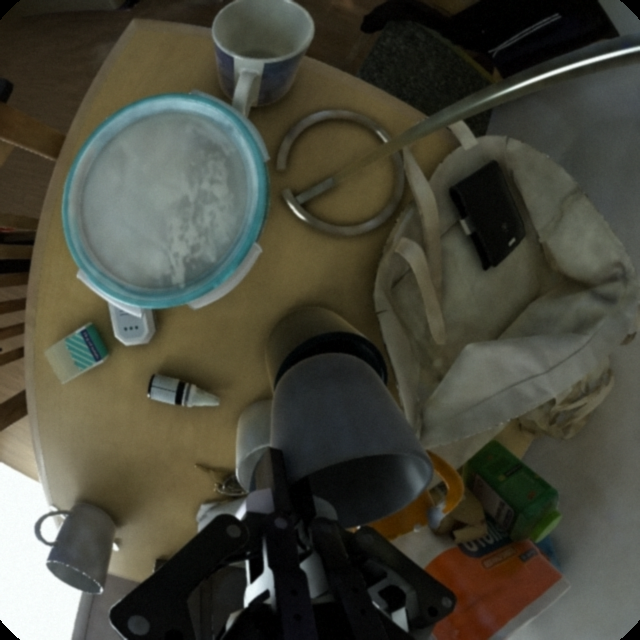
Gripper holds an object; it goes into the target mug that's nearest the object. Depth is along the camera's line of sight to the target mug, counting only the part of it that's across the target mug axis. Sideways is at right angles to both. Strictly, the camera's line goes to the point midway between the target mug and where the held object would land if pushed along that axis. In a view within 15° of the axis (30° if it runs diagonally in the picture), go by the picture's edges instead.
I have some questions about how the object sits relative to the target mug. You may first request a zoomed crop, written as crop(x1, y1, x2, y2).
crop(210, 260, 510, 560)
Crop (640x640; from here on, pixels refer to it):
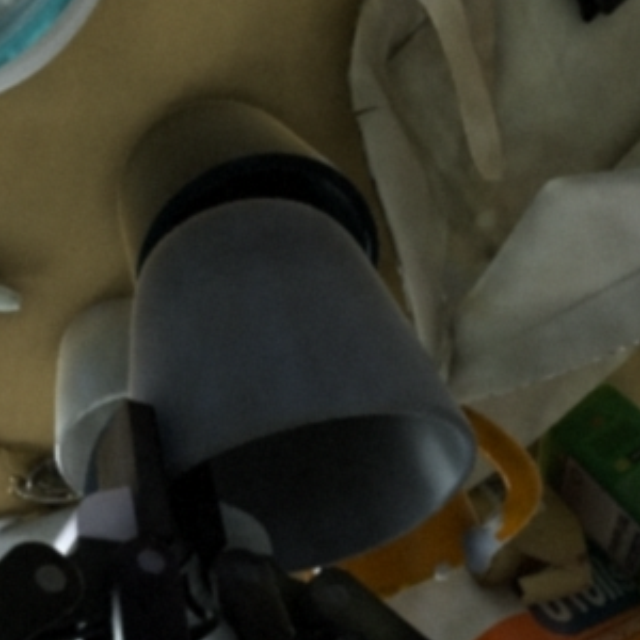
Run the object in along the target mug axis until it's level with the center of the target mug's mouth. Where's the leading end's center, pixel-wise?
(234, 262)
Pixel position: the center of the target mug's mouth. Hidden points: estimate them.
(265, 277)
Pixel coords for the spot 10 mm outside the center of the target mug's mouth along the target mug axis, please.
(273, 290)
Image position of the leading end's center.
(249, 288)
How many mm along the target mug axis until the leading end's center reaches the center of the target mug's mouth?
20.3 mm
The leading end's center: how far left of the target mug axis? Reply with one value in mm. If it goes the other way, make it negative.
6.8
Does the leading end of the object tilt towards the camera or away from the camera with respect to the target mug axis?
Towards
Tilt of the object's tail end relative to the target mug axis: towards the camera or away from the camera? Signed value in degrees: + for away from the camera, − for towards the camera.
10.8
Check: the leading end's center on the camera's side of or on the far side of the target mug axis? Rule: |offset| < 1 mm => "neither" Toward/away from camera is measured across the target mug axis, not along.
Camera's side
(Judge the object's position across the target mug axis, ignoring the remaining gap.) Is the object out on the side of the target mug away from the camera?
No
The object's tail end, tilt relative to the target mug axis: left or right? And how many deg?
Left, 9.5 deg
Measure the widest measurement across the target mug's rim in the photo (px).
230 px
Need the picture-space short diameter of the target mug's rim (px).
192 px
